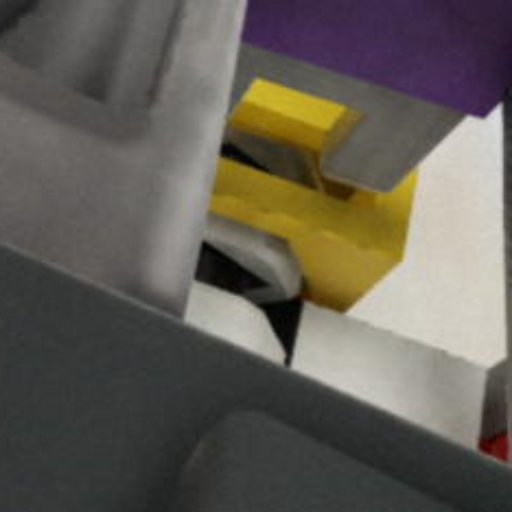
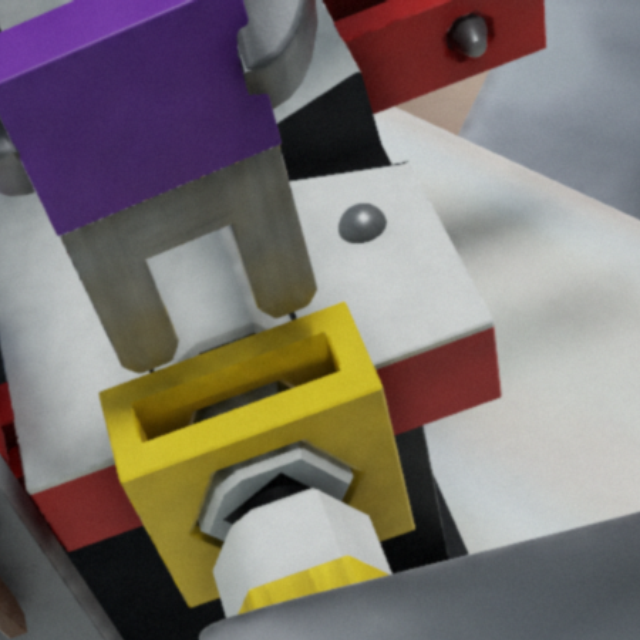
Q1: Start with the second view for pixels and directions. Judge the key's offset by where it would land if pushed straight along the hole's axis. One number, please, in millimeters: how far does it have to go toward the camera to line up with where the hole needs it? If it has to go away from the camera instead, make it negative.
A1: +4 mm

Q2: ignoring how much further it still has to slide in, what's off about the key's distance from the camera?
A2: it's too far

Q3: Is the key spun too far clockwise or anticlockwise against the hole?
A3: anticlockwise

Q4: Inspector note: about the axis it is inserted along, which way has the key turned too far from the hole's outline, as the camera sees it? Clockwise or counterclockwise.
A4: counterclockwise

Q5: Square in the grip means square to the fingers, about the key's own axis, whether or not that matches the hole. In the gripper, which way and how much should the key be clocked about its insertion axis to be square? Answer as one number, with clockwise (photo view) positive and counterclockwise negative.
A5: 7°
